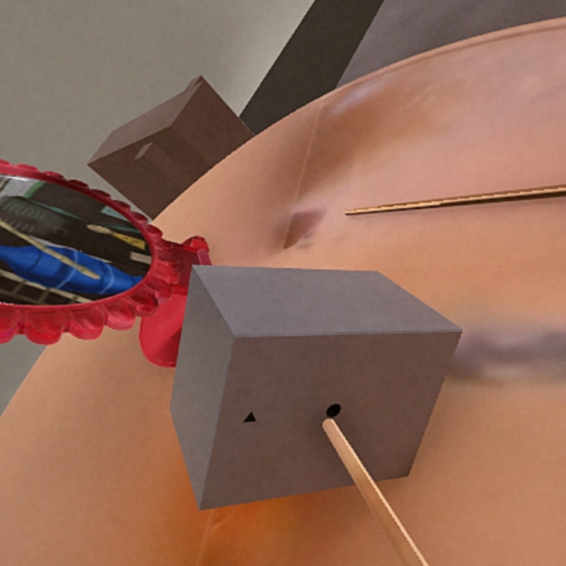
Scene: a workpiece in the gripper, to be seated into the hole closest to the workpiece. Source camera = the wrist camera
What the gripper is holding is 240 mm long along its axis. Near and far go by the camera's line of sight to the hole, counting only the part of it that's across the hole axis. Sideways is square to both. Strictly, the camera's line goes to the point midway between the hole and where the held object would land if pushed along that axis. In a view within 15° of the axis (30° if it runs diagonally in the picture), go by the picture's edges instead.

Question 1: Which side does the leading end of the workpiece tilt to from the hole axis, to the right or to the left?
Right
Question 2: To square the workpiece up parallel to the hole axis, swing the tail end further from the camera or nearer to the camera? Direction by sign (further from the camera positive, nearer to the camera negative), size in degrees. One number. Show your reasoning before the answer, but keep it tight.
Leading end at (328, 424)
30 mm back along its center line: (376, 501)
If it were straight, that would be at (391, 512)
The difference has a component of 14.8 px nearer to the camera
At about 2.39 px/mm, that's 14.8 / 2.39 = 6.2 mm
Its tail end leans asin(6.2 / 30) = 12° that way, so its leading end points further from the camera
=> 12
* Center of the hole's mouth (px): (333, 410)
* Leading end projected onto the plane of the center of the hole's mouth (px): (325, 420)
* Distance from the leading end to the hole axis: 4.0 mm
